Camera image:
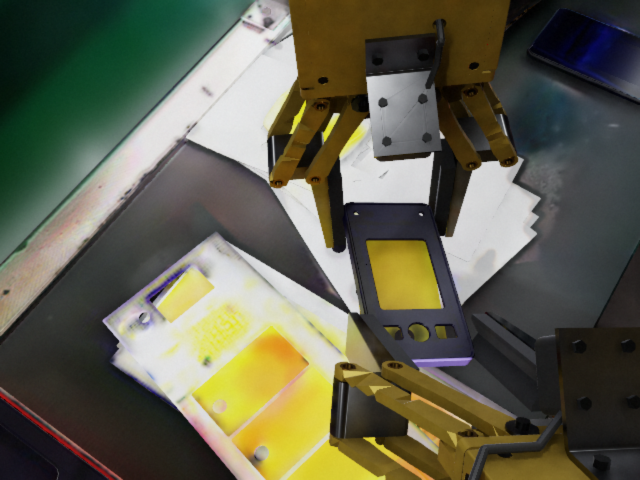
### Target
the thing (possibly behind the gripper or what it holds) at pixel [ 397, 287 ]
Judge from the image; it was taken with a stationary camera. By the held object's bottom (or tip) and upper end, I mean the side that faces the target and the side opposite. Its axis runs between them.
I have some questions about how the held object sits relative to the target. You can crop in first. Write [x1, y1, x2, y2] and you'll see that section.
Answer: [200, 140, 490, 430]
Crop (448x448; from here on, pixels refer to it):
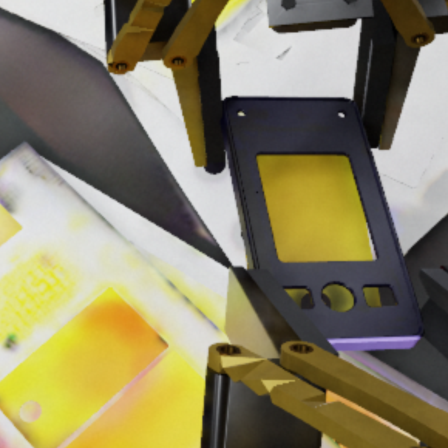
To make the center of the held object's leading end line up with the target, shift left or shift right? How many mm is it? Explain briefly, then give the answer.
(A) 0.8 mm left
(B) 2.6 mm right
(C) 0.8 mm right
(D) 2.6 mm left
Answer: Bottom at [312, 219], target at [304, 228]
Gap along the axis ≈ 21.5 mm
Pushed straight on, it lands at [310, 246]
Its miss has a component of 7.1 px right
Scale that way ≈ 2.78 px/mm
Offset = 7.1 / 2.78 = 2.6 mm
Answer: D
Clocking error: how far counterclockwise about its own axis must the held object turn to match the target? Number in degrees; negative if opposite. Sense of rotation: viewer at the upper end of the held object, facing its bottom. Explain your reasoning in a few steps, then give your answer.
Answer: Across its bottom, its midline runs from [238, 219] to [384, 218]
Matched to the target, that would run from [238, 216] to [385, 221]
So it's rolled about 3° counterclockwise
Answer: -3
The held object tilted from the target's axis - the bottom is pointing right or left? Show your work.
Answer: Bottom at [312, 219]
10 mm back along its center line: [319, 201]
If it were straight, that would be at [313, 205]
The difference has a component of 6.5 px right
At about 2.99 px/mm, that's 6.5 / 2.99 = 2.2 mm
Its upper end leans asin(2.2 / 10) = 13° that way, so its bottom points left
Answer: left
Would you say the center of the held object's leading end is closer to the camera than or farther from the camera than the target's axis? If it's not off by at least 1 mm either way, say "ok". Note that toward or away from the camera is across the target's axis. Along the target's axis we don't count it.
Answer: closer
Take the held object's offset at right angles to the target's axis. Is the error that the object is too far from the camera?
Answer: No
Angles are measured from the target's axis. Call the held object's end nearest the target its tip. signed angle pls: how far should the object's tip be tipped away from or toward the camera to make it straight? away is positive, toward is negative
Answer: +11°
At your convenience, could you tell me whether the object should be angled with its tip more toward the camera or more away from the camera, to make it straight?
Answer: Away
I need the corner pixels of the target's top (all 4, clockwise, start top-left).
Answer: [231, 141], [350, 129], [385, 325], [254, 338]
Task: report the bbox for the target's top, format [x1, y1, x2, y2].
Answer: [231, 129, 385, 338]
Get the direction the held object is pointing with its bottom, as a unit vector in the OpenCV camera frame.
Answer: [-0.17, 0.64, 0.75]
